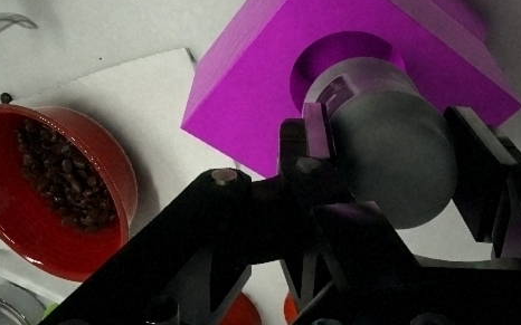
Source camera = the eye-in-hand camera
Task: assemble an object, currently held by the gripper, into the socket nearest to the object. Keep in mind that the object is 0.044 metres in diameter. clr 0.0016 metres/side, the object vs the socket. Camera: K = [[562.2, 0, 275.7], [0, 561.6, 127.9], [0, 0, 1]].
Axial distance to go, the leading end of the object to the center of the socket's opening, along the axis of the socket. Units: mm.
25 mm
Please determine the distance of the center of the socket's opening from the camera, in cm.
23.1 cm
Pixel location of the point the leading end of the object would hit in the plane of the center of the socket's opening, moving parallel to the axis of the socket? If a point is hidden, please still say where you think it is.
(354, 82)
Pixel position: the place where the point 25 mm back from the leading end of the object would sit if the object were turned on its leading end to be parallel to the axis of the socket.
(369, 157)
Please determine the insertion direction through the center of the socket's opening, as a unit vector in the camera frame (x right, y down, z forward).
[0.02, -0.57, 0.82]
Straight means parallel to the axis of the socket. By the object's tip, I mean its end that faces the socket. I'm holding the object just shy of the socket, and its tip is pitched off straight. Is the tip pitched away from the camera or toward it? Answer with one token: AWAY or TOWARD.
AWAY
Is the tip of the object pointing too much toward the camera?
No
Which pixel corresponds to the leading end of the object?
(361, 115)
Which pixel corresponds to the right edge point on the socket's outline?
(406, 73)
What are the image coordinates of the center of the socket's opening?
(347, 84)
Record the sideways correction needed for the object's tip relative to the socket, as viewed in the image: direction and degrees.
Right, 6°
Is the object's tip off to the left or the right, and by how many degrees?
The left, 6°
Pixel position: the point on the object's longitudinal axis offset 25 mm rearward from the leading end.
(372, 133)
